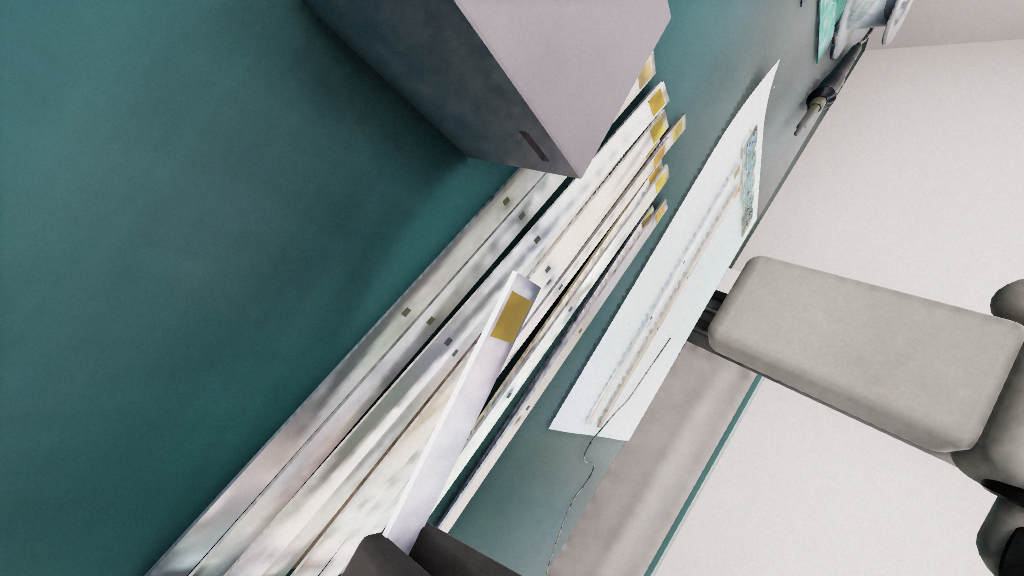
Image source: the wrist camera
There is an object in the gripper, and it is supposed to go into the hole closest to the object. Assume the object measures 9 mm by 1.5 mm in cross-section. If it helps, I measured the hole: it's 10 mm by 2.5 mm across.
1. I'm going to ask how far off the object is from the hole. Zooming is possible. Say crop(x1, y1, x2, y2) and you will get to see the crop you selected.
crop(330, 0, 750, 420)
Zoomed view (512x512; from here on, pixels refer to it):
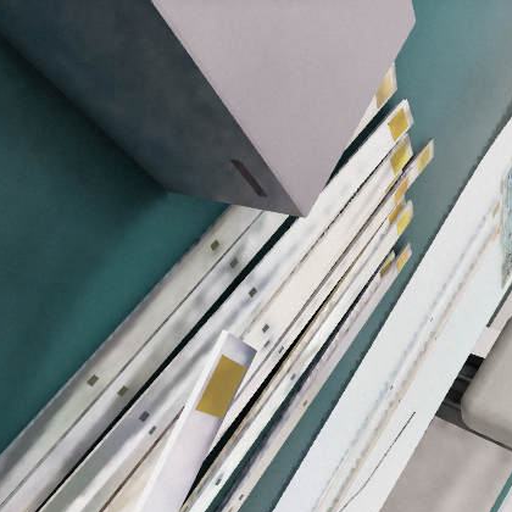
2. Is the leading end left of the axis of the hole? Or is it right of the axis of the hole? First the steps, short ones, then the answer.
Leading end at (241, 340), hole at (250, 179)
Gap along the axis ≈ 25.4 mm
Pushed straight in, it lands at (316, 204)
Its miss has a component of 70.4 px right
Scale that way ≈ 5.94 px/mm
Offset = 70.4 / 5.94 = 11.9 mm
Answer: right
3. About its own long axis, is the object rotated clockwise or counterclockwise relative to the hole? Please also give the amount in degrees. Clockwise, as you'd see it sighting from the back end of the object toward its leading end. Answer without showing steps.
0°
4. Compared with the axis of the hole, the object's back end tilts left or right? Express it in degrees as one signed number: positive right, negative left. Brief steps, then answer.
Leading end at (241, 340)
20 mm back along its center line: (186, 451)
If it were straight, that would be at (181, 447)
The difference has a component of 5.7 px right
At about 6.15 px/mm, that's 5.7 / 6.15 = 0.9 mm
Its back end leans asin(0.9 / 20) = 3° that way, so its leading end points left
Answer: 3
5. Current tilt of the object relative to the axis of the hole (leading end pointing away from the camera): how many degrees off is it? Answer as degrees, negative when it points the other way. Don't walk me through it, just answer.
2
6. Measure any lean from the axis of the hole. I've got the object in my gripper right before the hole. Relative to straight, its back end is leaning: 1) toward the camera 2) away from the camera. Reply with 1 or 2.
1
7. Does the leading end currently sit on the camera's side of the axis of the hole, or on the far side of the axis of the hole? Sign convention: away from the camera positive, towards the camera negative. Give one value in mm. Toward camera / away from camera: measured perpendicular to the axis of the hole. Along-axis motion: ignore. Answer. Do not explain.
-4.8
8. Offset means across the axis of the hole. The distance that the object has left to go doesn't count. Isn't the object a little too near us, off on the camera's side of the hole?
Yes
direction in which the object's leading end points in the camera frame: [0.44, -0.90, 0.04]
